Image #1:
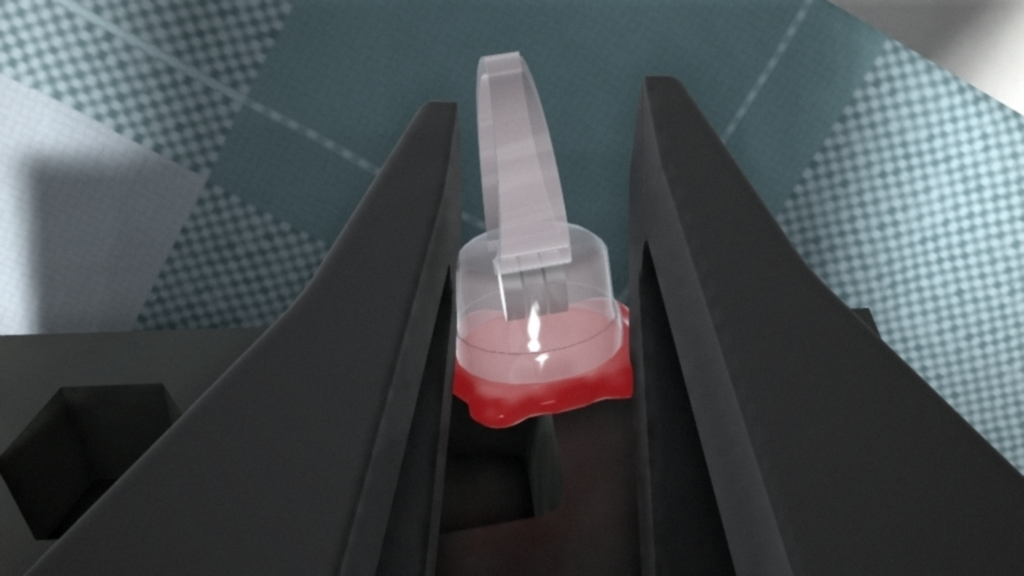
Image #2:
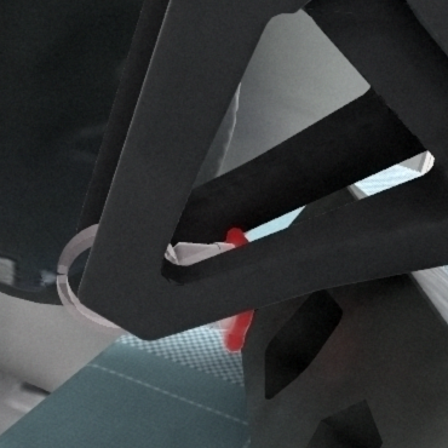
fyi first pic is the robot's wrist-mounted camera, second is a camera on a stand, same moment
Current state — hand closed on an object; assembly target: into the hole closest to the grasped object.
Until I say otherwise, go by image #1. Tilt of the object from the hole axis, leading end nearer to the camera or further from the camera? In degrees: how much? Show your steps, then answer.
If it were straight, the object would be seen about 37° from end-on
It's seen about 62° from end-on
Its back end leans 62 - 37 = 25° further from the camera, so its leading end points nearer to the camera
Answer: Nearer, 25 degrees

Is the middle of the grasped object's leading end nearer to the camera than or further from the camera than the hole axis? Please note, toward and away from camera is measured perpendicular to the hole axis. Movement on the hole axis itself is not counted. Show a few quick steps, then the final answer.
Image #1: leading end at (545, 371), hole at (459, 440)
Image #2: leading end at (244, 288), hole at (299, 339)
Let g be the gap along the axis, d the offset away from image #1's camera, and s the offset to the right in image #1
s ≈ 7.7 mm
In image #1 it looks 7.7 mm out along the axis: 0.54 g + 0.84 d - 0.05 s = 7.7
In image #2 it looks 14.2 mm out along the axis: 0.92 g + 0.22 d + 0.33 s = 14.2
Solving: g = 12.3 mm, d = 1.7 mm
Answer: Further

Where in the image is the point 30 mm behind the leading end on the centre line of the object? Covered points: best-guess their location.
(508, 78)

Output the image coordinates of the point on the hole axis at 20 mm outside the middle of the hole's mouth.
(472, 325)

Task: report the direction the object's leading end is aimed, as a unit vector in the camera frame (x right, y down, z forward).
[0.12, 0.91, 0.40]

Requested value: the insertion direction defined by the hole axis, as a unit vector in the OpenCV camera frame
[-0.10, 0.65, 0.76]

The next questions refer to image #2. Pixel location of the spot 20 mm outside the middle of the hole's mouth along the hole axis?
(211, 283)

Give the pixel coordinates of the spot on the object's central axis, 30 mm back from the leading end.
(71, 274)

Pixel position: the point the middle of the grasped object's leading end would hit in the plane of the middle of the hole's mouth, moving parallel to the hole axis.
(294, 320)

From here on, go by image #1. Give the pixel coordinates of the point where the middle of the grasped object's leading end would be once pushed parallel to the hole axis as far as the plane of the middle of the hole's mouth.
(531, 438)

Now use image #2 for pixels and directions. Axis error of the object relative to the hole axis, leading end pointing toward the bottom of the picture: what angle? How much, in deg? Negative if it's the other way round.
-29

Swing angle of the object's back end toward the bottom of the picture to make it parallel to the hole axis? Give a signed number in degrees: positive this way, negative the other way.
-29

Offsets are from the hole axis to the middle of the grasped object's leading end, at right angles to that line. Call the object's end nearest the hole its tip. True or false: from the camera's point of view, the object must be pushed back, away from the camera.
False

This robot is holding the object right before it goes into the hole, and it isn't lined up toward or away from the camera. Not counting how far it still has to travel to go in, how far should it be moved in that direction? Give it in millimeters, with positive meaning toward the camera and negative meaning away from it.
+7.4 mm
